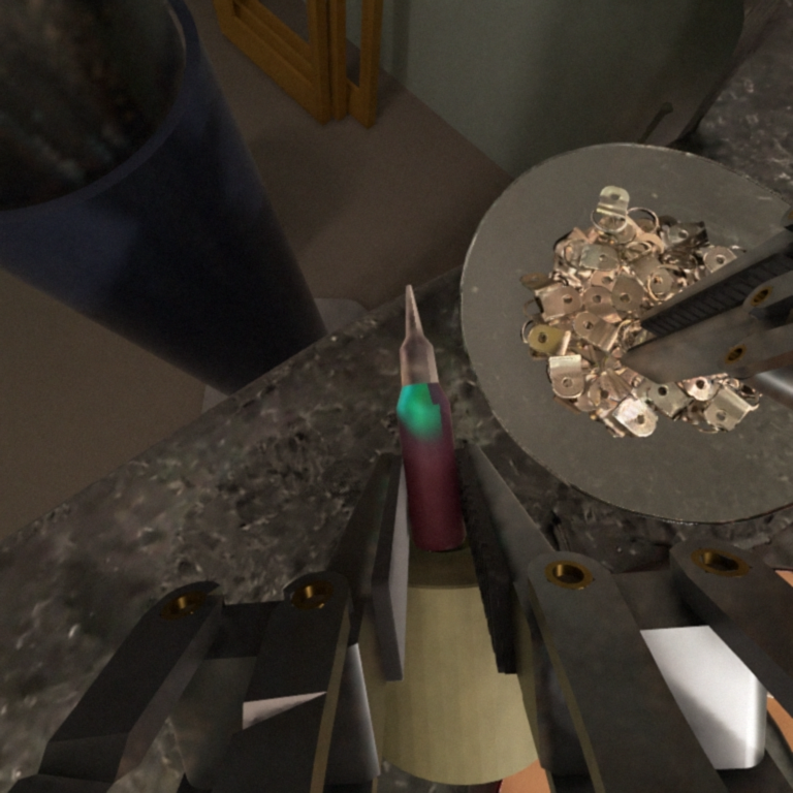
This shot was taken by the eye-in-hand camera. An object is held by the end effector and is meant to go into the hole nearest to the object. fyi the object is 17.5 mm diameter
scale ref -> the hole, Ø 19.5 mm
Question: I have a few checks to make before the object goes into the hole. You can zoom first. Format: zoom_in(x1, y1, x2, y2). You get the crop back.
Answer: zoom_in(300, 320, 590, 610)
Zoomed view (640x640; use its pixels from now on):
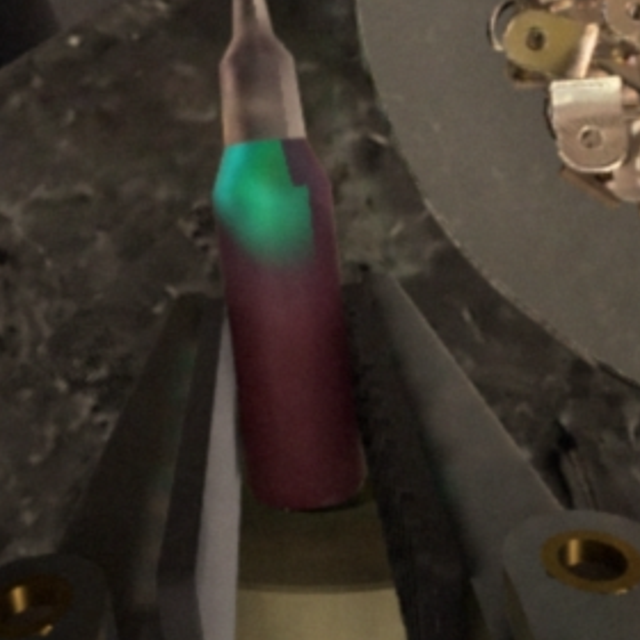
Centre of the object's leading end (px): [306, 488]
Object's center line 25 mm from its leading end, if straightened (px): [295, 317]
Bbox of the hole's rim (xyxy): [253, 468, 381, 513]
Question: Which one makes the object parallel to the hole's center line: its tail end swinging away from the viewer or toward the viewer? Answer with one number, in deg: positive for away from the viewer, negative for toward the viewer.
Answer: 0
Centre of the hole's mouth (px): [317, 489]
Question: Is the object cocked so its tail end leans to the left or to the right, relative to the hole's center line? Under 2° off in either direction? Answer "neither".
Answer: Left
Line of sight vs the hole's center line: 71°
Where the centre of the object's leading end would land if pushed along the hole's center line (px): [308, 510]
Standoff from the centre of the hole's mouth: 0.3 cm
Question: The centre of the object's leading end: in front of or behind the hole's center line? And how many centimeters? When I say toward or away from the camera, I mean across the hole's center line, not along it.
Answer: In front, 0.9 cm
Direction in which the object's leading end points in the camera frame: [0.12, 0.99, -0.04]
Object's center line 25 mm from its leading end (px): [286, 317]
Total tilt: 3°
